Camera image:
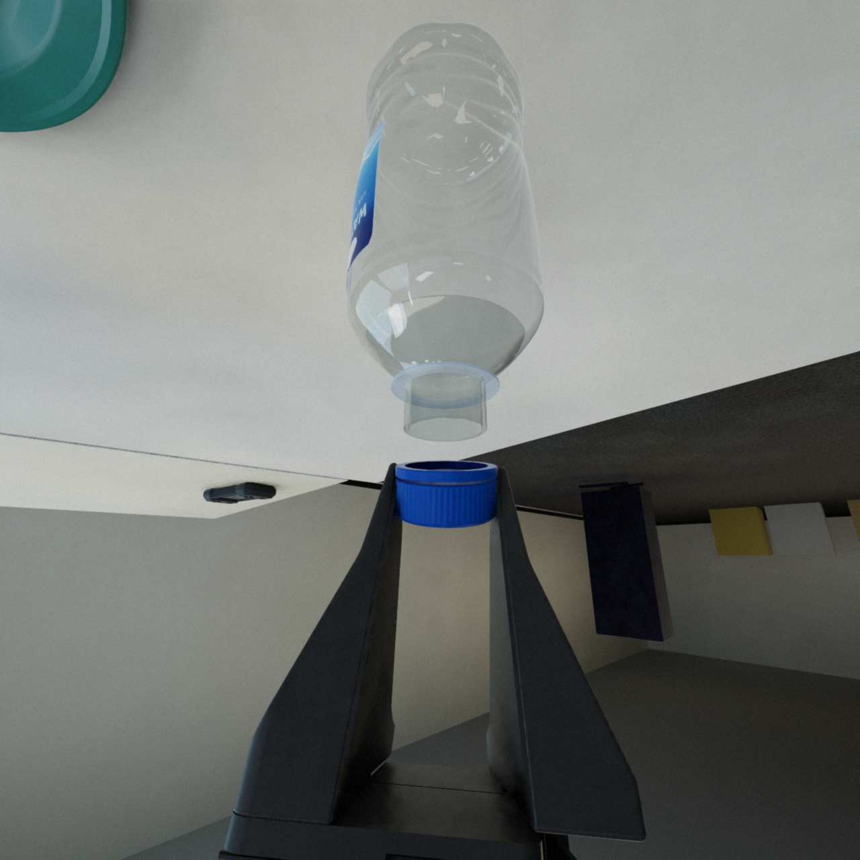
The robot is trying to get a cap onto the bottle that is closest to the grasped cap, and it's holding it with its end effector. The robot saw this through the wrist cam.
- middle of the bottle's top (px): [445, 429]
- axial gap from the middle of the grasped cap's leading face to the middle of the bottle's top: 8.6 mm
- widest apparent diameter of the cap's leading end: 102 px
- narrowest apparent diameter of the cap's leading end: 11 px
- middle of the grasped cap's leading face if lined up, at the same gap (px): [445, 458]
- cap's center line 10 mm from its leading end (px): [446, 498]
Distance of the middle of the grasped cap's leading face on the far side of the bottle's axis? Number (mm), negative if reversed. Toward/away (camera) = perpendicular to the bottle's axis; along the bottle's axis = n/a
7.8
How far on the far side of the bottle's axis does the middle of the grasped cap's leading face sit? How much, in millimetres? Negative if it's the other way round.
7.8
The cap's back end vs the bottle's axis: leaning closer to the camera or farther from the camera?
farther
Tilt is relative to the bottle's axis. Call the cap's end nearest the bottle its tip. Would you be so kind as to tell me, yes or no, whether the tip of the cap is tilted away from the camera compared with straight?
No
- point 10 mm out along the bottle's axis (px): [445, 463]
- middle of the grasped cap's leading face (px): [446, 465]
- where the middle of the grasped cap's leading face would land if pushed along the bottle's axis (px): [446, 437]
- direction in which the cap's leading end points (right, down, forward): [0.00, -1.00, -0.02]
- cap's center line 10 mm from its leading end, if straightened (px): [446, 498]
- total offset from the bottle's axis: 7.8 mm
